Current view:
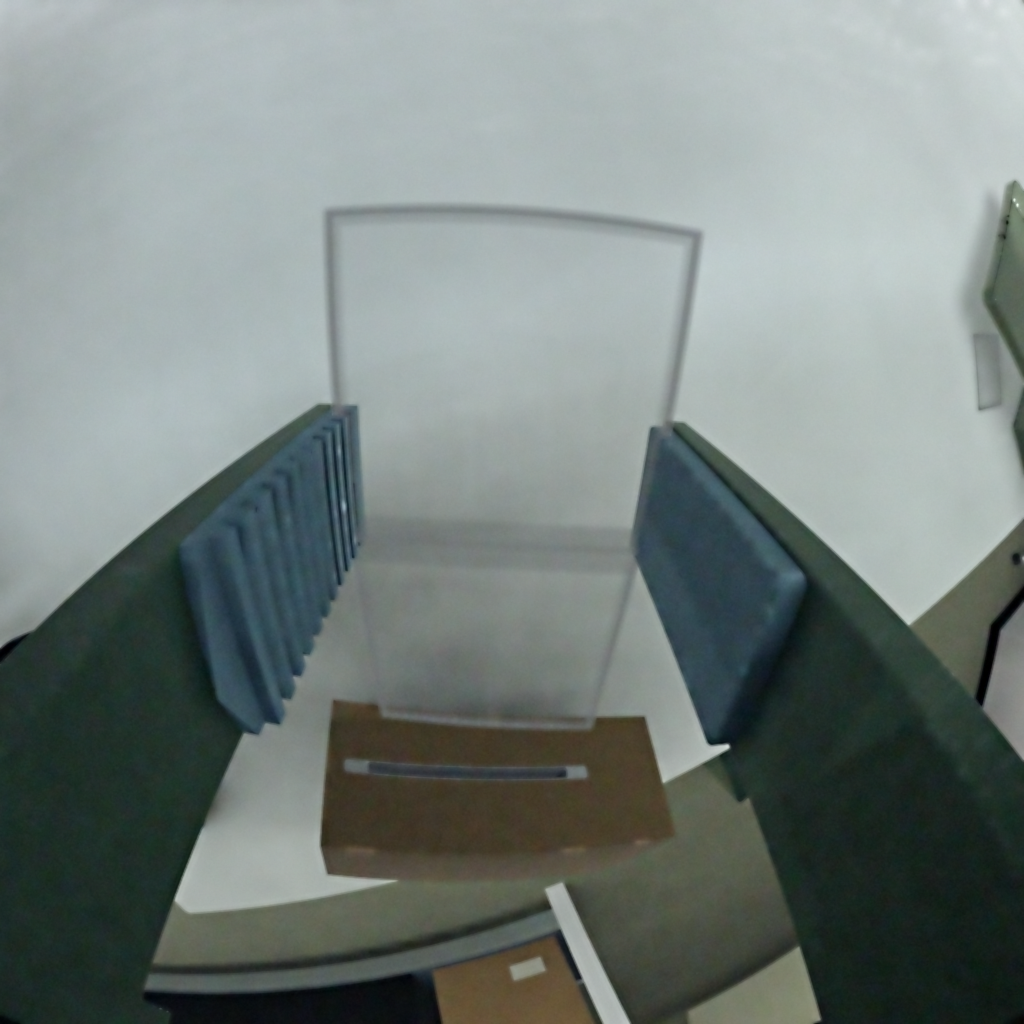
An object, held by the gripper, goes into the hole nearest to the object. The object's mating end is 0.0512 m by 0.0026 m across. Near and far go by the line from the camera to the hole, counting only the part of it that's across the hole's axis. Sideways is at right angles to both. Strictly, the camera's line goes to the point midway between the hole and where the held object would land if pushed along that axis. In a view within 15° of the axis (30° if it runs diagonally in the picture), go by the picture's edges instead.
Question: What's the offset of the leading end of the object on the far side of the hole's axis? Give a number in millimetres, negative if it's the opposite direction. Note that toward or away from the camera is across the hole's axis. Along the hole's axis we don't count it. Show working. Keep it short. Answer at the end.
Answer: Leading end at [486, 725], hole at [471, 772]
Gap along the axis ≈ 13.3 mm
Pushed straight in, it lands at [474, 746]
Its miss has a component of 24.2 px away from the camera
Scale that way ≈ 3.4 px/mm
Offset = 24.2 / 3.4 = 7.1 mm
Answer: 7.1
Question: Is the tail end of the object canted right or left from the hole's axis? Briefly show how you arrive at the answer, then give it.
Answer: Leading end at [486, 725]
50 mm back along its center line: [494, 563]
If it were straight, that would be at [559, 594]
The difference has a component of 73.3 px left
At about 5.86 px/mm, that's 73.3 / 5.86 = 12.5 mm
Its tail end leans asin(12.5 / 50) = 14° that way, so its leading end points right
Answer: left
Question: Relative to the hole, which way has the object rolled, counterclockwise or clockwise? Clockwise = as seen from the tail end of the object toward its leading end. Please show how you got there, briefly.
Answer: Across its leading end, its midline runs from [383, 716] to [589, 728]
Matched to the hole, that would run from [382, 727] to [587, 717]
So it's rolled about 8° clockwise
Answer: clockwise
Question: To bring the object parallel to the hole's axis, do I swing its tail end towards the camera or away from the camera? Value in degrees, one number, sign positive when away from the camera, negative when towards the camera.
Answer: -1
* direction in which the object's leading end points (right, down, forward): [-0.06, 0.85, 0.53]
